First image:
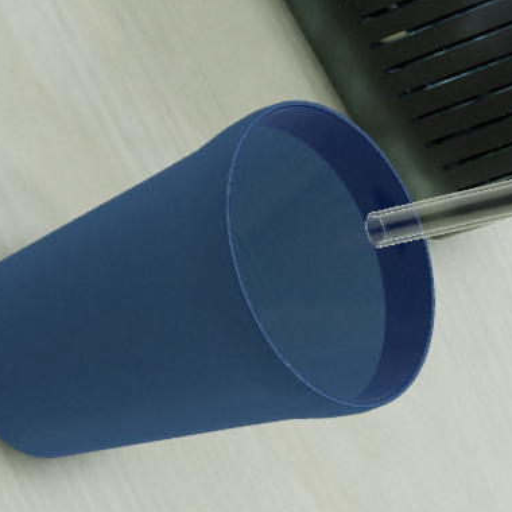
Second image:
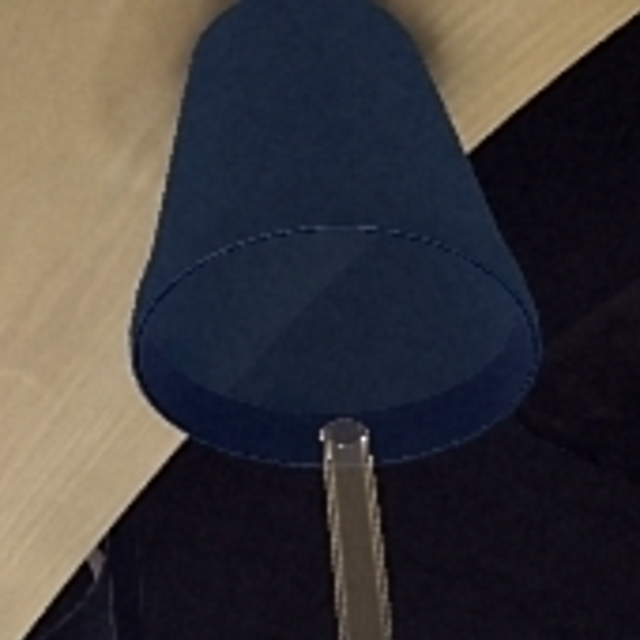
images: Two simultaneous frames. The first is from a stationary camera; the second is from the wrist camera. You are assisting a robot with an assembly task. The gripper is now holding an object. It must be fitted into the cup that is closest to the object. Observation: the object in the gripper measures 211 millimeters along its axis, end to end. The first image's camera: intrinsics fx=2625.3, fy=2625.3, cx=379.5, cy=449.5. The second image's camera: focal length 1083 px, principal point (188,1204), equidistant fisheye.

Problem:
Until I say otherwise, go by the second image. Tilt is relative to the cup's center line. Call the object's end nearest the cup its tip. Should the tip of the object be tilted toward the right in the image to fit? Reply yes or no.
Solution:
yes
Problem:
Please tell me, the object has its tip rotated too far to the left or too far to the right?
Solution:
Too far to the left.
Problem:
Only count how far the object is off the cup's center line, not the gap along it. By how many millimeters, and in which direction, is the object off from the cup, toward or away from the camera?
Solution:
3.7 mm away from the camera
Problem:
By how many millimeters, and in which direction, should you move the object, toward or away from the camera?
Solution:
3.7 mm toward the camera
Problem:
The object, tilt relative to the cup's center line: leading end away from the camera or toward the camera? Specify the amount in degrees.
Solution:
6° away
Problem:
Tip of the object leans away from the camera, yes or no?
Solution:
Yes
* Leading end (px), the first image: (375,230)
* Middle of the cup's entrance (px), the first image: (335,253)
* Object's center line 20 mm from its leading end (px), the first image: (439,215)
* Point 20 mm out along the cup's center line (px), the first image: (393,233)
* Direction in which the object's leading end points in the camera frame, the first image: [-0.83, 0.14, 0.55]
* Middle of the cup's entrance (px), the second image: (336,362)
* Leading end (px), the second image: (344,432)
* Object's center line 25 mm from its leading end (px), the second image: (354,521)
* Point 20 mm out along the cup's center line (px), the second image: (342,433)
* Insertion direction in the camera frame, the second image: [-0.01, -1.00, -0.07]
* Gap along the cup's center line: 17.0 mm
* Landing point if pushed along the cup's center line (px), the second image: (339,373)
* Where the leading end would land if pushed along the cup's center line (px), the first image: (326,247)
